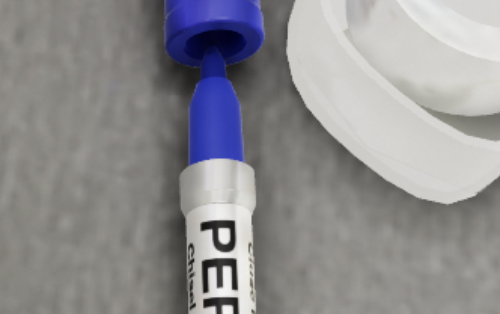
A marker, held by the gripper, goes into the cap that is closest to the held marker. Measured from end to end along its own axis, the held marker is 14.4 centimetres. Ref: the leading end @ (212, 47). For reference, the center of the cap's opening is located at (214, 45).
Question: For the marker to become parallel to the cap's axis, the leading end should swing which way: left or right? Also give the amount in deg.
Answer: left, 2°

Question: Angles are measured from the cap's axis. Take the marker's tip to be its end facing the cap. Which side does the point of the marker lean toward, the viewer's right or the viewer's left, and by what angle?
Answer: The viewer's right, 2°

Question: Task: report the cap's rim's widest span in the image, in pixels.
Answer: 60 px

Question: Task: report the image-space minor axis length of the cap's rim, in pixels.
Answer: 29 px

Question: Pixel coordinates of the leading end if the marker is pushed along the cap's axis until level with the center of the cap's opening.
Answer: (212, 45)

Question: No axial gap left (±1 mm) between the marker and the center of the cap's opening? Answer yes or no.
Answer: yes

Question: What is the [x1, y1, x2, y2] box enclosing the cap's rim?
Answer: [185, 30, 244, 59]

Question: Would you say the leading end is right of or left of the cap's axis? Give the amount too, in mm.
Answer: left, 0.4 mm

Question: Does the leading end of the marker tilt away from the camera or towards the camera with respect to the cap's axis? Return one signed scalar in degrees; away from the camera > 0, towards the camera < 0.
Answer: +5

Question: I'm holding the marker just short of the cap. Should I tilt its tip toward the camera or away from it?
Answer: Toward the camera.
